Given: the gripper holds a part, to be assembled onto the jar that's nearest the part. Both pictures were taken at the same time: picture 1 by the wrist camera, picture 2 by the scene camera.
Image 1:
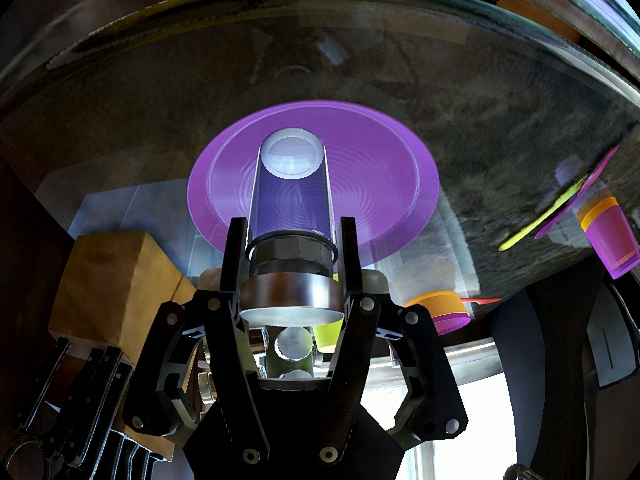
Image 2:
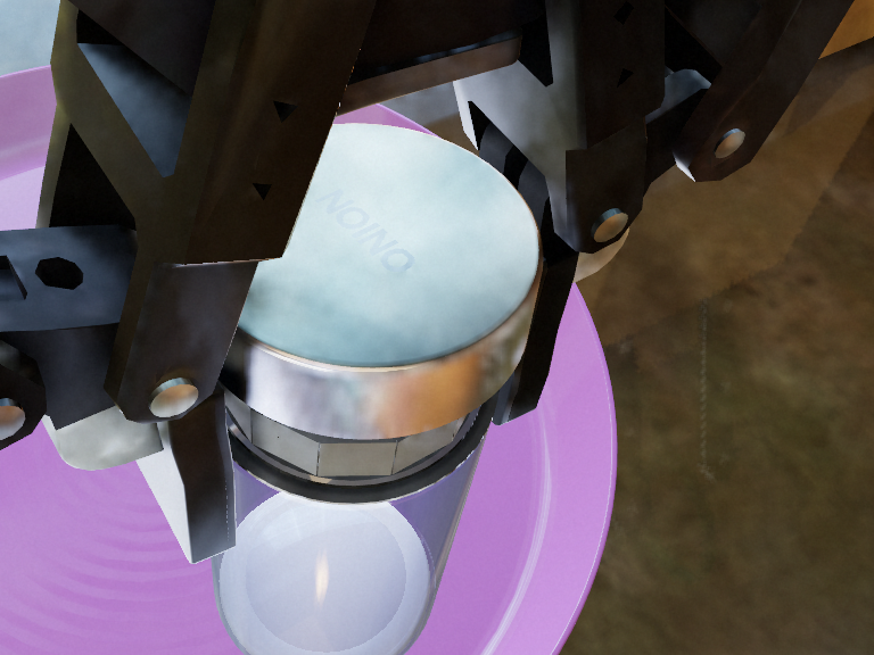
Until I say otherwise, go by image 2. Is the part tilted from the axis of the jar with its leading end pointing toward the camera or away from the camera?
Toward
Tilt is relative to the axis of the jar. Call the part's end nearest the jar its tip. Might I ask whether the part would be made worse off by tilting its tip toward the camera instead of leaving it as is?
Yes
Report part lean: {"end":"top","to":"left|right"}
{"end":"top","to":"left"}
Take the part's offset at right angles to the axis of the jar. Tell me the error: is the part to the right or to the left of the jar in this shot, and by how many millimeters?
To the right, 1 millimeter
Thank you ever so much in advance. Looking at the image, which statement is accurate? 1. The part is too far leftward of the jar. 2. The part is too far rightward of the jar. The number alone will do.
2
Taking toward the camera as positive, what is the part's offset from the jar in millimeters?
1 mm
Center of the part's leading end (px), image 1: [292, 290]
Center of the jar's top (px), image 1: [291, 278]
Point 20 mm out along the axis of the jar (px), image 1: [292, 321]
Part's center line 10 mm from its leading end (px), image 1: [291, 313]
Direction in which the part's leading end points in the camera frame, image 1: [-0.03, -0.89, 0.46]
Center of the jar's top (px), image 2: [353, 323]
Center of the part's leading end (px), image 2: [362, 303]
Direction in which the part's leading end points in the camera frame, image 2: [-0.09, 0.66, 0.74]
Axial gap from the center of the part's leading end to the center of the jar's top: 7 mm
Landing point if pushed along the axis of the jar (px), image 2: [358, 332]
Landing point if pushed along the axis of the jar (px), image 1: [291, 276]
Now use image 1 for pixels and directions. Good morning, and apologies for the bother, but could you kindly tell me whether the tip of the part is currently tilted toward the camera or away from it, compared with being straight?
Toward
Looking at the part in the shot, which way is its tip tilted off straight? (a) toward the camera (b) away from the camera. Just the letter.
a
